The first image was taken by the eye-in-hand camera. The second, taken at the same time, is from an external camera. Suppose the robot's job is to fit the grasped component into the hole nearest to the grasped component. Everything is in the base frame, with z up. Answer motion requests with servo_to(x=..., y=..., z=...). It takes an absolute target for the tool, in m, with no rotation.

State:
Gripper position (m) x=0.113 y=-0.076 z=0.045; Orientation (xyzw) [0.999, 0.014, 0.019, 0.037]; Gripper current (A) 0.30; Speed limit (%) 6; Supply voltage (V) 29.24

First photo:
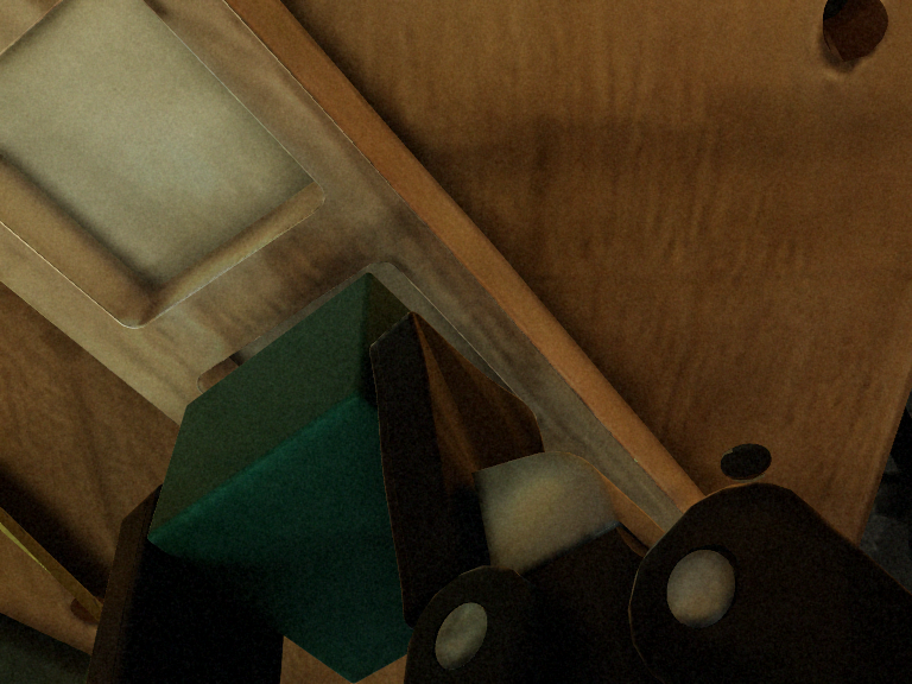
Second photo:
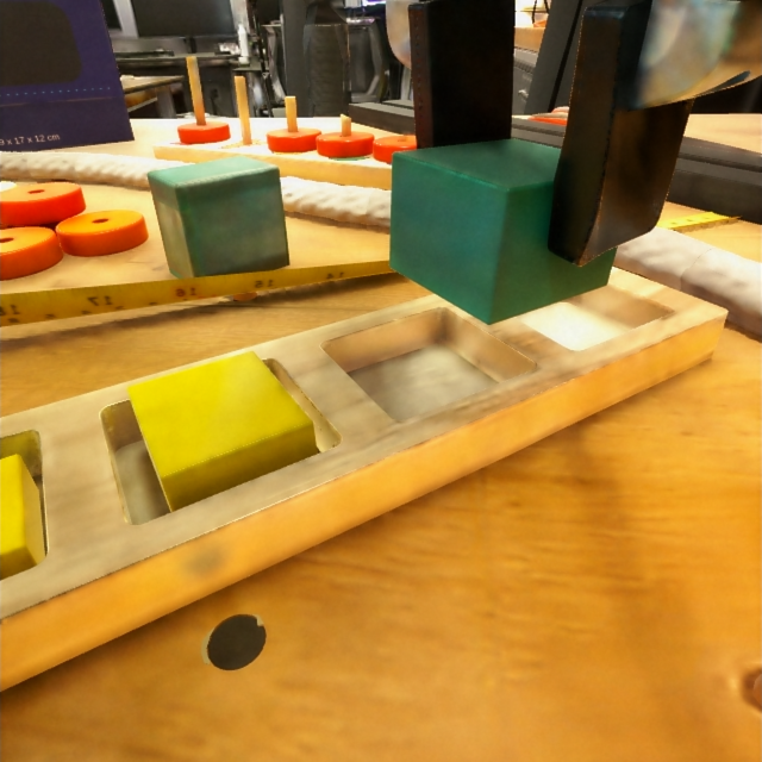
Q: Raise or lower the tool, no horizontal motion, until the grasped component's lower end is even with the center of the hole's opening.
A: servo_to(x=0.113, y=-0.076, z=0.024)
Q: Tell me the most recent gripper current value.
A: 0.30 A
